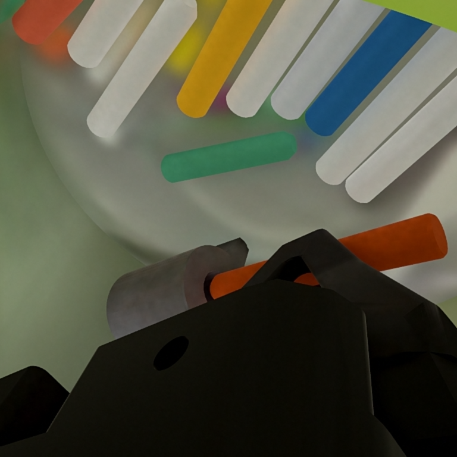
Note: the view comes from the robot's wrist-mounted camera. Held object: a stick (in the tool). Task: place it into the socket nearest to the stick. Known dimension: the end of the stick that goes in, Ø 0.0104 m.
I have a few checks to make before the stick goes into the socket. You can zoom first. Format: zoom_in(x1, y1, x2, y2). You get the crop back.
zoom_in(170, 250, 270, 350)
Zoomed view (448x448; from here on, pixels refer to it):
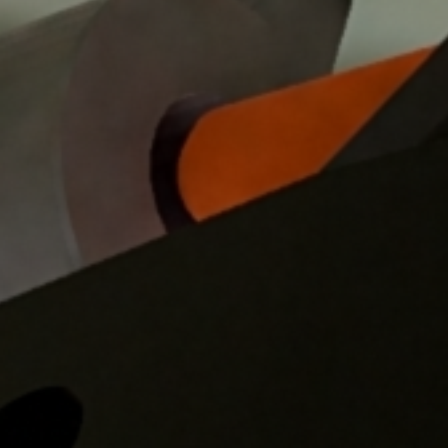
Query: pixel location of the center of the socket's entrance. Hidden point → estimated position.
[216, 184]
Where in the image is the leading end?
[209, 181]
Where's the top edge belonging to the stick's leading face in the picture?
[194, 124]
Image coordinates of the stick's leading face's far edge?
[246, 171]
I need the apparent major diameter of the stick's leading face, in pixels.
118
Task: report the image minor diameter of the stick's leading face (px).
78
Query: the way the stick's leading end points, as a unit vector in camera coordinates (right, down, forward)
[-0.74, 0.27, 0.61]
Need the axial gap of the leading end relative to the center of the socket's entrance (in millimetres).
1.3
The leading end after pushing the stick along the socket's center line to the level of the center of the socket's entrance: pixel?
[196, 185]
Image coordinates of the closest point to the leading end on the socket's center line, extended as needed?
[229, 181]
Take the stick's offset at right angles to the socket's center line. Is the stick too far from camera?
No
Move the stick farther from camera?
Yes
